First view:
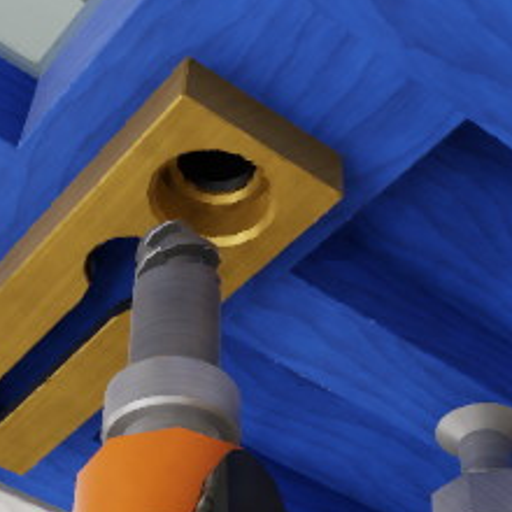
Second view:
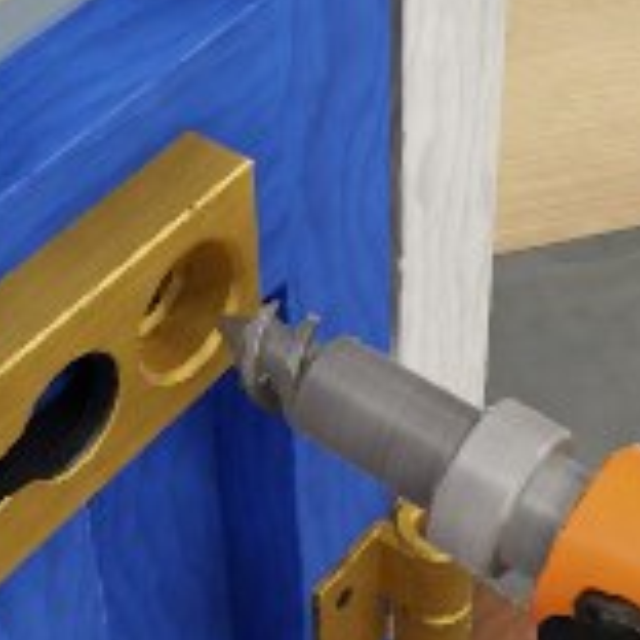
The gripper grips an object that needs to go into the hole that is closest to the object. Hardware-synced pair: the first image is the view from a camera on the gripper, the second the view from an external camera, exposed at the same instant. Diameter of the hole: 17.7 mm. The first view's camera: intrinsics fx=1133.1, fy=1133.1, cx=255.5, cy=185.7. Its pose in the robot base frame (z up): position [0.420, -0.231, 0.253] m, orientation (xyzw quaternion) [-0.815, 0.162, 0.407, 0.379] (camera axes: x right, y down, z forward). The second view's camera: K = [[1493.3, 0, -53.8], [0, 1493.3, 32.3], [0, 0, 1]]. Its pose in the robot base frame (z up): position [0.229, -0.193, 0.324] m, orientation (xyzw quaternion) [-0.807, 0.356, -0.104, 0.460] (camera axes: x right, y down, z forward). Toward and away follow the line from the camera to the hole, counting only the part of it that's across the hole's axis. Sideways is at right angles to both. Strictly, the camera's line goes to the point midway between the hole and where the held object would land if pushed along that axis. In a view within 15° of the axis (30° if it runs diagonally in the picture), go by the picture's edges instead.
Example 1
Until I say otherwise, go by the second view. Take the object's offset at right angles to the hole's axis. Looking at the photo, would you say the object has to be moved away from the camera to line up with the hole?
Yes

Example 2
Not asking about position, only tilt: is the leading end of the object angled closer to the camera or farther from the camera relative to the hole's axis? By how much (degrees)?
4° closer

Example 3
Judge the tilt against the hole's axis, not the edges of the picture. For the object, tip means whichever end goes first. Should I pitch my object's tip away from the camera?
Yes.
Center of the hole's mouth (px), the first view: [212, 197]
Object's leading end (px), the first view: [180, 222]
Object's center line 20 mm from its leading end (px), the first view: [175, 327]
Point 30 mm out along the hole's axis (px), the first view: [196, 350]
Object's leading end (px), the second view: [220, 321]
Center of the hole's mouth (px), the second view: [190, 309]
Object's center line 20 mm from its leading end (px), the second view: [372, 412]
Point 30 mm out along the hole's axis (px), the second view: [409, 435]
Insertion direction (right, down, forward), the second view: [-0.67, -0.32, 0.67]
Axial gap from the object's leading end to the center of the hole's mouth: 6 mm
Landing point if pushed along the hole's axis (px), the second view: [176, 296]
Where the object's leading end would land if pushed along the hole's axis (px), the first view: [184, 193]

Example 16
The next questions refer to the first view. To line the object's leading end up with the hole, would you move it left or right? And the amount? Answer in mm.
4 mm right

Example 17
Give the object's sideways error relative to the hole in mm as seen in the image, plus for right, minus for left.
-4 mm
